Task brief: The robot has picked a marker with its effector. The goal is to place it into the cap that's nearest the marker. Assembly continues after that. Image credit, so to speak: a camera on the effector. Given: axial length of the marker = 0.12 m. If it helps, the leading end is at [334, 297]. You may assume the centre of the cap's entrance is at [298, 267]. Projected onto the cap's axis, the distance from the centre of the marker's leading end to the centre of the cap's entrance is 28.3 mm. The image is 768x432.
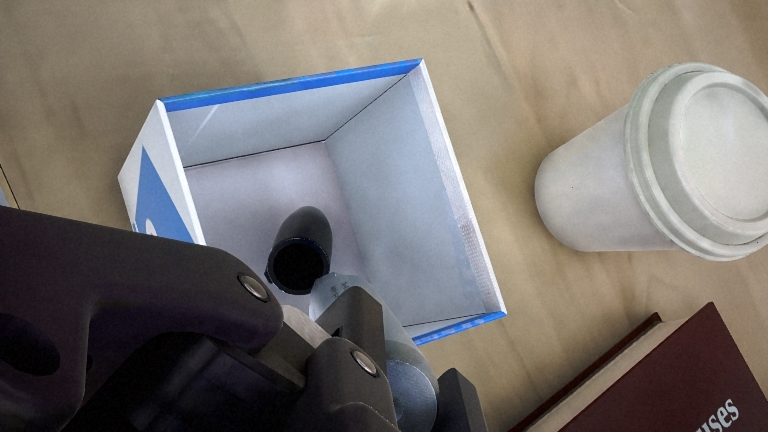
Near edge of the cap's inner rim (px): [302, 243]
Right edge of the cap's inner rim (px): [323, 271]
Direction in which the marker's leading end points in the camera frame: [-0.13, -0.07, 0.99]
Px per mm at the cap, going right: 2.9
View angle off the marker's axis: 10 degrees
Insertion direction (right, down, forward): [-0.01, -0.31, 0.95]
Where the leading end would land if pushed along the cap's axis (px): [338, 264]
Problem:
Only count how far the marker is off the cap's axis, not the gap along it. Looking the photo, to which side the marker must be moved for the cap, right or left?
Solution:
Left
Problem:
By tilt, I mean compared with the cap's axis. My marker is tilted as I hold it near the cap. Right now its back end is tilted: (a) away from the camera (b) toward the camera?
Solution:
b
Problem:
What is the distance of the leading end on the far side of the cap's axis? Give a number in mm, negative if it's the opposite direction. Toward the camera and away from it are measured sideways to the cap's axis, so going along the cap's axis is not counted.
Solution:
-4
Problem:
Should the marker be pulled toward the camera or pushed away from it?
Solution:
pushed
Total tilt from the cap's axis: 16 degrees
